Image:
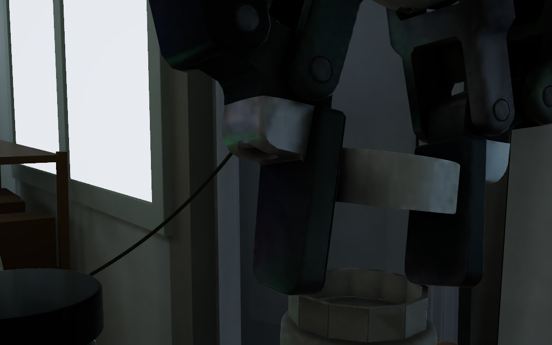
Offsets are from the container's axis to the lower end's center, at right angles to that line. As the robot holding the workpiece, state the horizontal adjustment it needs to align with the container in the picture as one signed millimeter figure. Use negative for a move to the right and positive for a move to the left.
+1.7 mm

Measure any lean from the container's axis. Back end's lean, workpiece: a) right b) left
a

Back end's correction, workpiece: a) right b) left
b

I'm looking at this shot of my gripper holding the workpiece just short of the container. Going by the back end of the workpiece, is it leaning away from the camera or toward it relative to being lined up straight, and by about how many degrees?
Away from the camera, 9°

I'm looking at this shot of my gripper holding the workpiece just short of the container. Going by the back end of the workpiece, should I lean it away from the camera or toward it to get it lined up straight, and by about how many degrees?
Toward the camera, 9°

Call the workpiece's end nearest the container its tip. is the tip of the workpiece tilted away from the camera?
no

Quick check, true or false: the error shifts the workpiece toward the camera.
True
